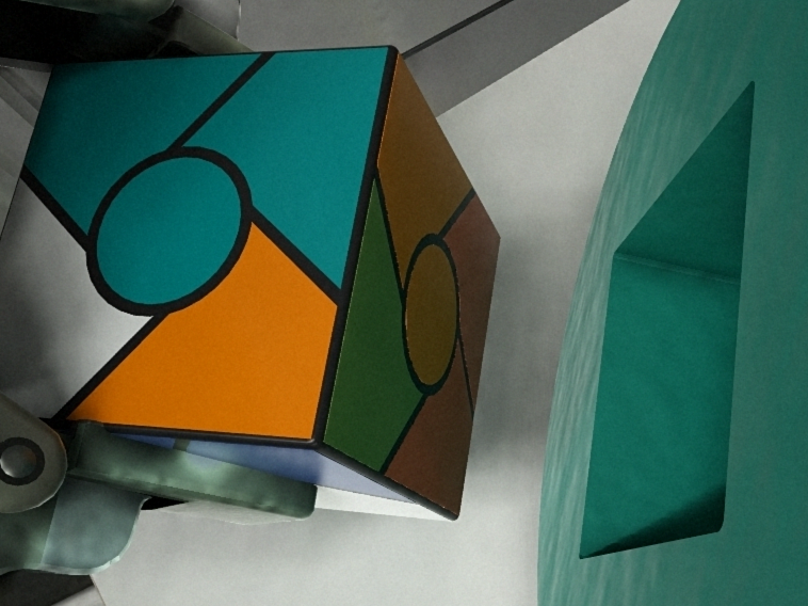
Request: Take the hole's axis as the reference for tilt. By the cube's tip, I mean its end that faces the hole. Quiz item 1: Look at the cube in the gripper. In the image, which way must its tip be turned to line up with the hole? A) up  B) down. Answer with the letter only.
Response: B

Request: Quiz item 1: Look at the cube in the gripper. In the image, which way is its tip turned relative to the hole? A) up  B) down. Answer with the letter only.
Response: A

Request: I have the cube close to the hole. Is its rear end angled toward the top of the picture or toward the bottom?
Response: Bottom

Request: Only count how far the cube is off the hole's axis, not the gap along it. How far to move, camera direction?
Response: 3.8 mm toward the camera.

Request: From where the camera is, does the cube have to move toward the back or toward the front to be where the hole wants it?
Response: front

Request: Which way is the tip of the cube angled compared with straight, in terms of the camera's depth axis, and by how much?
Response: Toward the camera, 24°

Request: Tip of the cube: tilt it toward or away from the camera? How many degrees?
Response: Away, 24°
